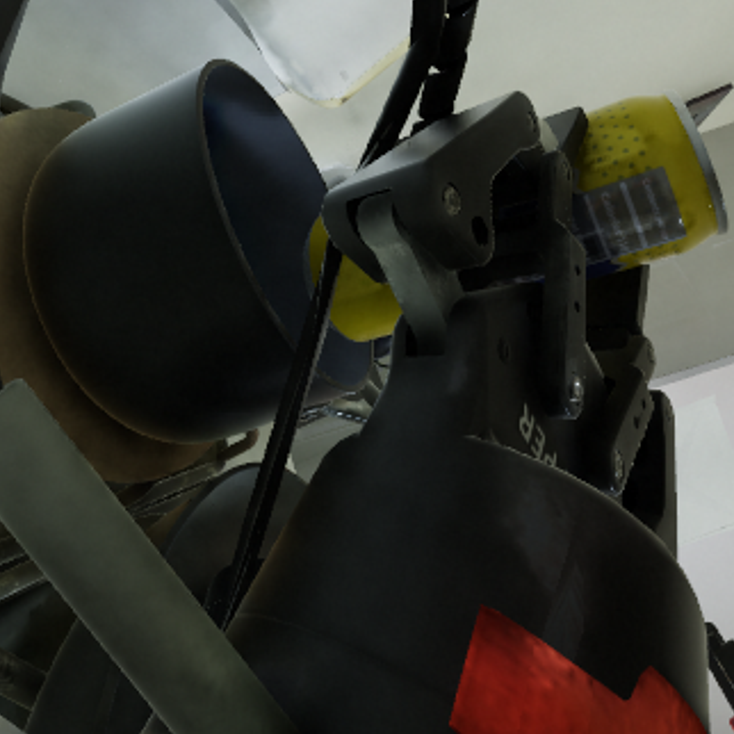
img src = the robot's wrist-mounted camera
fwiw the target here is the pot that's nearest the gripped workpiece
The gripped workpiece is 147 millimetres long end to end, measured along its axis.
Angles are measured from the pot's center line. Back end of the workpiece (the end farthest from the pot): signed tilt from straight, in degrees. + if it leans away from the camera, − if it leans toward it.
-15°
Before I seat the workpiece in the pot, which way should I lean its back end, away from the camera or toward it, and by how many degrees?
Away from the camera, by 15 degrees.
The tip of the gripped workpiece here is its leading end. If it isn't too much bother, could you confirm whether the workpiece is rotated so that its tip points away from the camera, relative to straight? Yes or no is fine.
Yes
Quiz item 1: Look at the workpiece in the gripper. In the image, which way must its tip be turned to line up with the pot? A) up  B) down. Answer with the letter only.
B
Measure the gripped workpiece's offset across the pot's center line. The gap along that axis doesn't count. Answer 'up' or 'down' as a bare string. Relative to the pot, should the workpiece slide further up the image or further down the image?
up
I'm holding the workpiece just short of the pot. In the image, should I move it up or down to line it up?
up
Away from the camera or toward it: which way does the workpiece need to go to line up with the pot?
away
